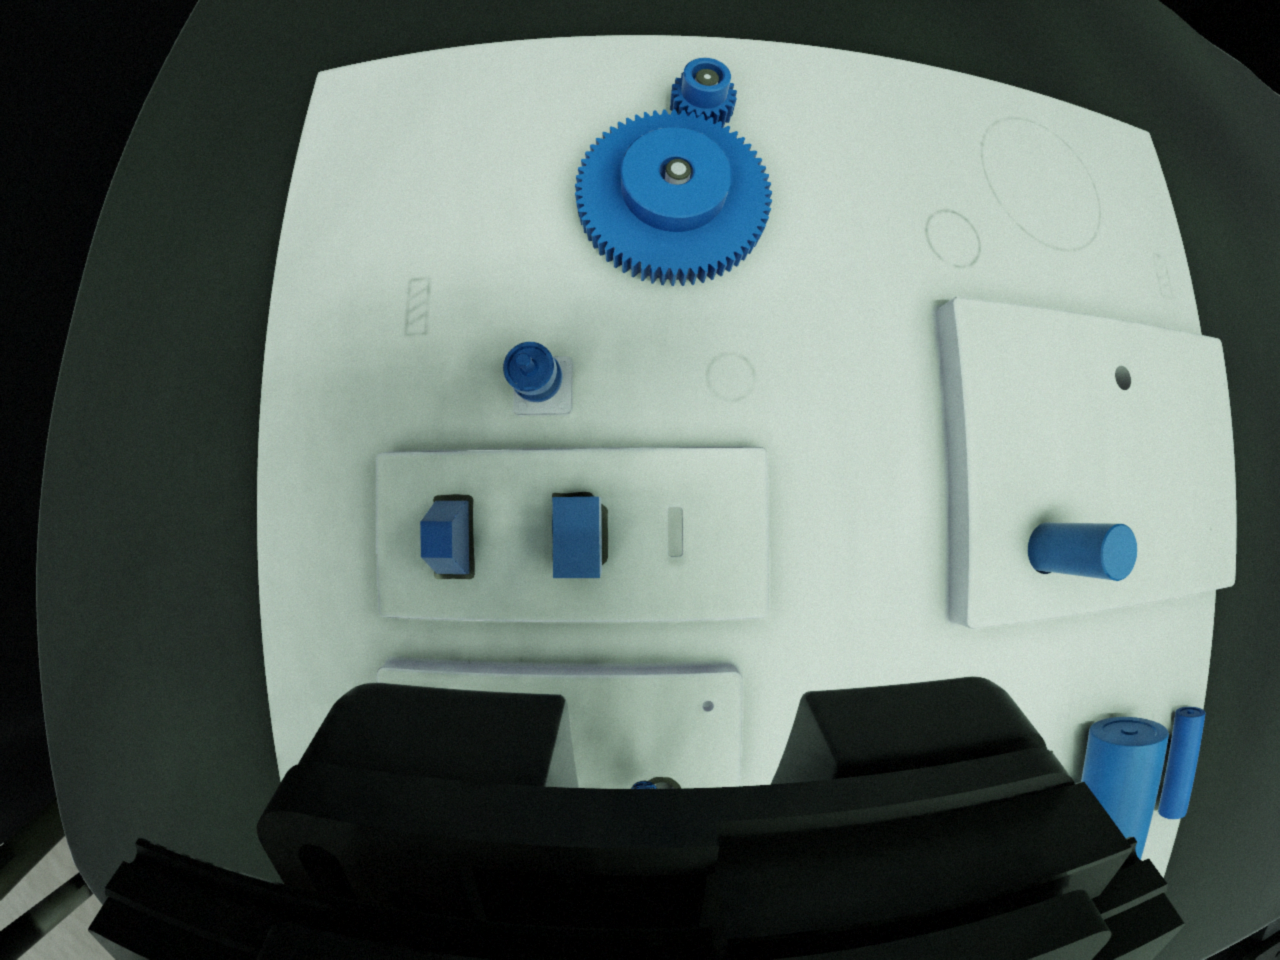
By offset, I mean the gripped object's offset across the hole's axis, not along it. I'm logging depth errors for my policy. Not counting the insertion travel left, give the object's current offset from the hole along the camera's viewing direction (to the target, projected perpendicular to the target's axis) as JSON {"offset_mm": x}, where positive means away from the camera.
{"offset_mm": -5.3}

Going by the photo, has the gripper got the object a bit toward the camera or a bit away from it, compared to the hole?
A bit toward the camera, 5.3 mm.

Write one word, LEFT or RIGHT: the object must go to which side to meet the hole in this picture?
RIGHT

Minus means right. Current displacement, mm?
5.2 mm

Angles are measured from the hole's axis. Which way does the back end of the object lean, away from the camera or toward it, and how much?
Toward the camera, 12.2 degrees.

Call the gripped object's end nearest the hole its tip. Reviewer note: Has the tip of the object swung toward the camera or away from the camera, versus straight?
The tip has swung 12.2° away from the camera.
